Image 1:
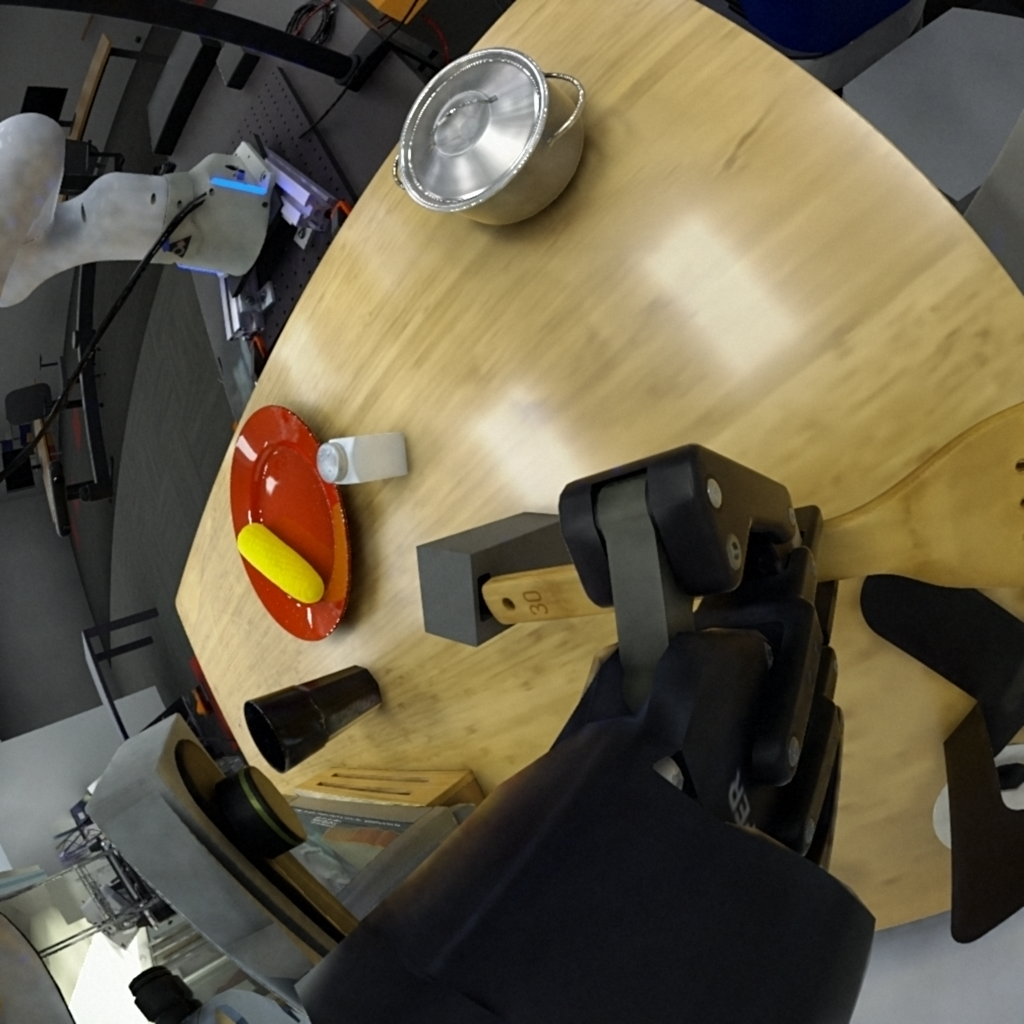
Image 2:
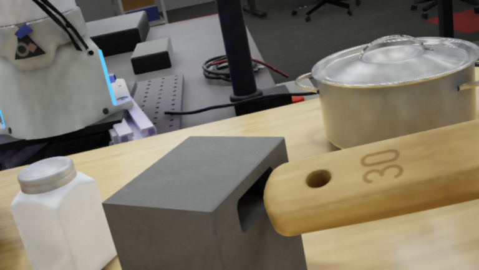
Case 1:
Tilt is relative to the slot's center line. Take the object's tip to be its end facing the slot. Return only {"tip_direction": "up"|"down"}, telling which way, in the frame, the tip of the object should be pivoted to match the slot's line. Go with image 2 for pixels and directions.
{"tip_direction": "up"}

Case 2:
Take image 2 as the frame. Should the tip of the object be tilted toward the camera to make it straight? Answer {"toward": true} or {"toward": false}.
{"toward": false}

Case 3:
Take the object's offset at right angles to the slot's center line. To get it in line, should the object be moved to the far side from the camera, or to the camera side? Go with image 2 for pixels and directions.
To the far side from the camera, 1.5 mm.

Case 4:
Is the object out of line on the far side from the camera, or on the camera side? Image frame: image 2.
On the camera side, 1.5 mm.

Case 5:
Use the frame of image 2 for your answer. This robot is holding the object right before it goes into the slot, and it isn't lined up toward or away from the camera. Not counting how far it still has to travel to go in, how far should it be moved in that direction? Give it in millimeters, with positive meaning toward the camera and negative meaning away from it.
-1.5 mm

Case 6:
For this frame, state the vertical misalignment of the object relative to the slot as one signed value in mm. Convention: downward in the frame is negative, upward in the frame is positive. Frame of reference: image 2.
-1.1 mm

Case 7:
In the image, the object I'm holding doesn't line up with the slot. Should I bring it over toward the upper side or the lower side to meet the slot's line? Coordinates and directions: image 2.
upper
